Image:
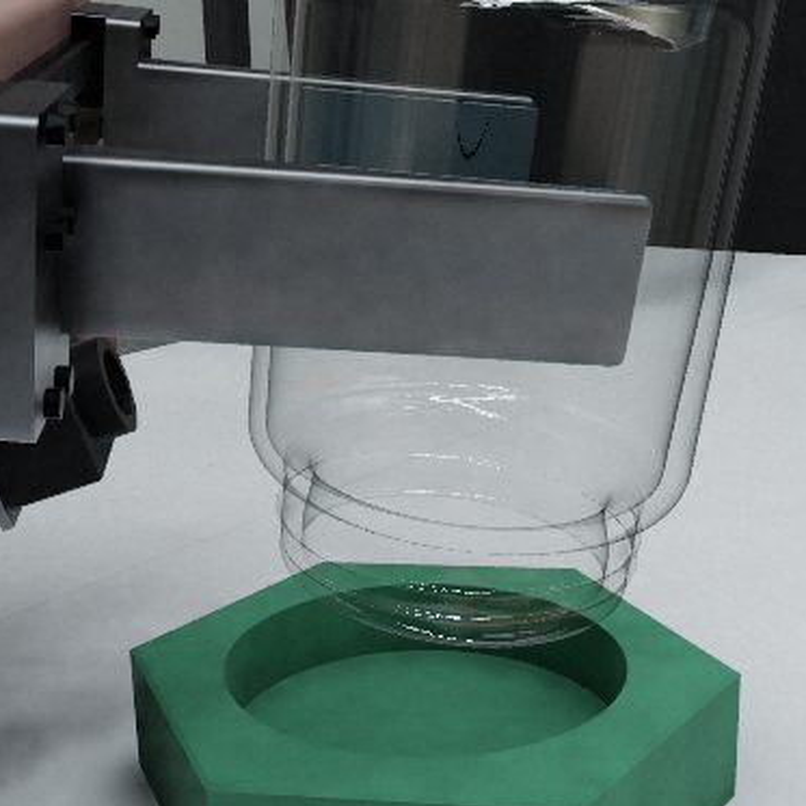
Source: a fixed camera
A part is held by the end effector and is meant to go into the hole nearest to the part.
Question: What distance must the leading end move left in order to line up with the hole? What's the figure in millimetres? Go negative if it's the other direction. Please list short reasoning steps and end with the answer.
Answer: Leading end at (450, 561), hole at (423, 658)
Gap along the axis ≈ 7.6 mm
Pushed straight in, it lands at (451, 601)
Its miss has a component of 28.6 px right
Scale that way ≈ 5.89 px/mm
Offset = 28.6 / 5.89 = 4.9 mm
Answer: 4.9
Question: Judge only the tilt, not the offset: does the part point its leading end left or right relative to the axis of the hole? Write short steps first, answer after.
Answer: Leading end at (450, 561)
50 mm back along its center line: (487, 289)
If it were straight, that would be at (446, 281)
The difference has a component of 39.7 px right
At about 6.07 px/mm, that's 39.7 / 6.07 = 6.5 mm
Its rear end leans asin(6.5 / 50) = 7° that way, so its leading end points left
Answer: left
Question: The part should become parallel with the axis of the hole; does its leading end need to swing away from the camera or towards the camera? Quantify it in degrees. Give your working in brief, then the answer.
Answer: If it were straight, the part would be seen about 69° from end-on
It's seen about 64° from end-on
Its rear end leans 69 - 64 = 5° towards the camera, so its leading end points away from the camera
Answer: 5° towards
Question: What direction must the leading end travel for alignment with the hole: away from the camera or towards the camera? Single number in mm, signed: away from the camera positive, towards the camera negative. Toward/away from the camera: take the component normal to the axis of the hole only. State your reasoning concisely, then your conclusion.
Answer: Leading end at (450, 561), hole at (423, 658)
Gap along the axis ≈ 7.6 mm
Pushed straight in, it lands at (451, 601)
Its miss has a component of 56.1 px away from the camera
Scale that way ≈ 2.37 px/mm
Offset = 56.1 / 2.37 = 23.7 mm
Answer: -23.7
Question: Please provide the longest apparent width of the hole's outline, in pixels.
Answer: 404
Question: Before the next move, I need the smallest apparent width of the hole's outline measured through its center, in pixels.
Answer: 173
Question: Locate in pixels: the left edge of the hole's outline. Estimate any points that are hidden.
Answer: (225, 659)
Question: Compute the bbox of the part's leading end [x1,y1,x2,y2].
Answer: [279, 490, 623, 651]
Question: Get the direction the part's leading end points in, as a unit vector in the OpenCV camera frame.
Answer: [-0.09, 0.93, 0.36]
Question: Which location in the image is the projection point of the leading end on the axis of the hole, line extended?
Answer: (422, 614)
